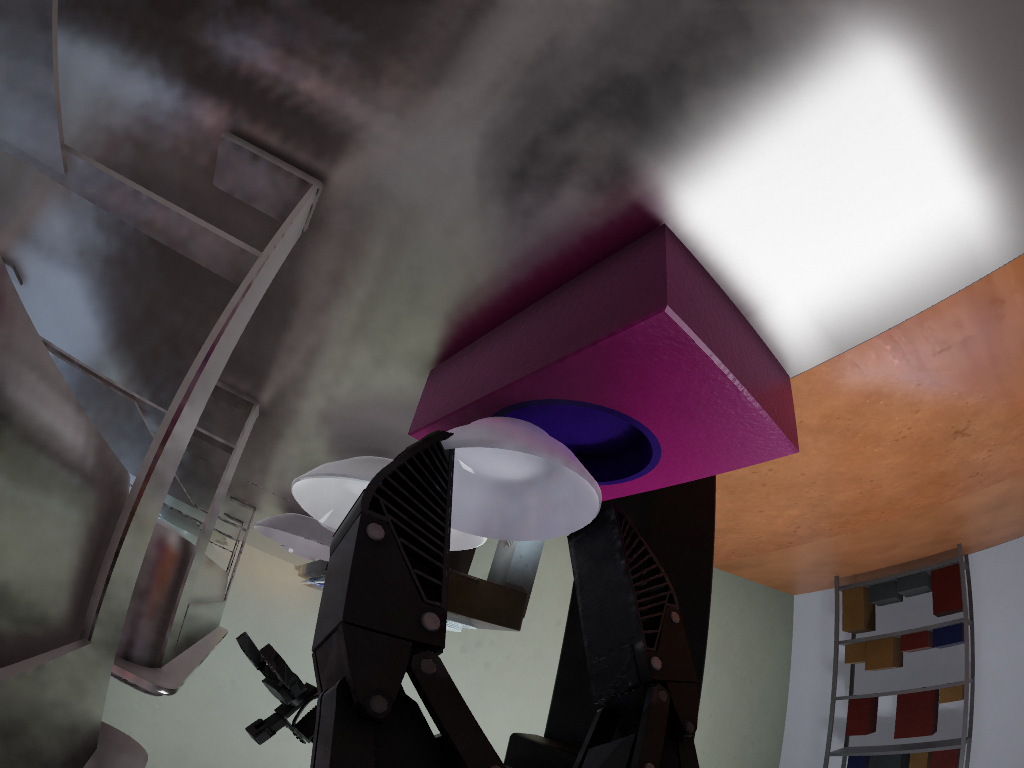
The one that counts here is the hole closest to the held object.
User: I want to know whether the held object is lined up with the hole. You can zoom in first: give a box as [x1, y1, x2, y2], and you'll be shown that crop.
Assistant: [280, 140, 790, 650]
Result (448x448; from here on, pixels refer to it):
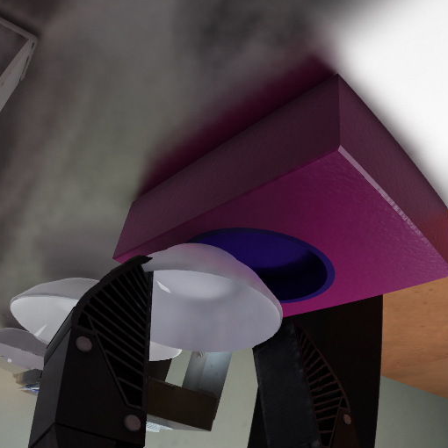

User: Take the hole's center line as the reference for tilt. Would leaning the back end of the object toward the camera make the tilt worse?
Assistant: Yes

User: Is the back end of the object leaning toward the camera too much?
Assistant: Yes

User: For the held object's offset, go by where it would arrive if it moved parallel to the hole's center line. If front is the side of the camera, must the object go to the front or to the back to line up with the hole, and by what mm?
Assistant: To the back, 7 mm.

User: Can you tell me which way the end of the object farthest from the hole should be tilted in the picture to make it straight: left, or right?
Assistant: Left

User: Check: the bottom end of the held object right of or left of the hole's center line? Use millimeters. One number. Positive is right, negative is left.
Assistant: -25

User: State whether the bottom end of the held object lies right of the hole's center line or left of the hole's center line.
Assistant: Left

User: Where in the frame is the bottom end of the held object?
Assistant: [199, 268]

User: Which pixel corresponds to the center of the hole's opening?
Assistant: [256, 271]

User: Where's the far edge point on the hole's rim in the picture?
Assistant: [247, 298]

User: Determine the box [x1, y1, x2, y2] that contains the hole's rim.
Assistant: [187, 232, 327, 300]

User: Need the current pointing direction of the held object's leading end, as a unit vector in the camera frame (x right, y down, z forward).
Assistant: [0.11, -0.75, 0.65]

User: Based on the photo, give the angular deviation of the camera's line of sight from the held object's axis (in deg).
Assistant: 56.9°

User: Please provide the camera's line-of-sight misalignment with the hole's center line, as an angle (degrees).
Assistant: 62.9°

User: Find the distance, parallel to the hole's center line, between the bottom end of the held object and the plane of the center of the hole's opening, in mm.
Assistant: 7 mm

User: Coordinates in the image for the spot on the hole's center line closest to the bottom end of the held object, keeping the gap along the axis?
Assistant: [254, 285]

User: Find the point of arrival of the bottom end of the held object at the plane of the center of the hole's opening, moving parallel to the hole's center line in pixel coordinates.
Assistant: [202, 253]
